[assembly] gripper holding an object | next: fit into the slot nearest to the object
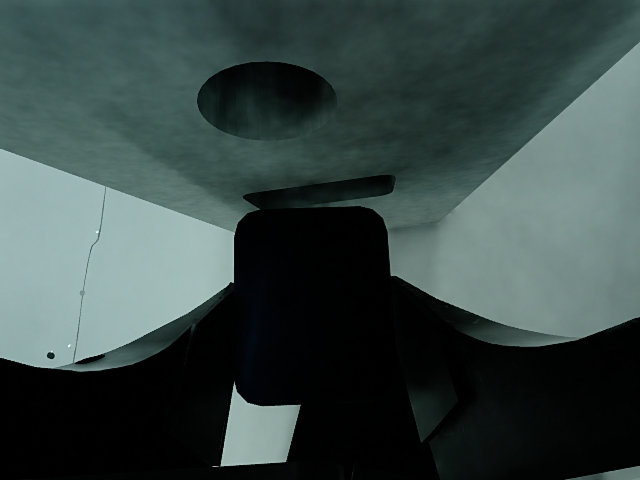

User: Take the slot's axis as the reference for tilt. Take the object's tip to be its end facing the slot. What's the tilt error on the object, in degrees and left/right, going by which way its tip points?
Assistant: 3° right

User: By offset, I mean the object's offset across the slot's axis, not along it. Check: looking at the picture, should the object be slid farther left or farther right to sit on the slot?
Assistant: Farther right

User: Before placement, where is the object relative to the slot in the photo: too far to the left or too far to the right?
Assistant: It's too far to the left.

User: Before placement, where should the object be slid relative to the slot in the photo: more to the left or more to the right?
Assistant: It should be slid more to the right.
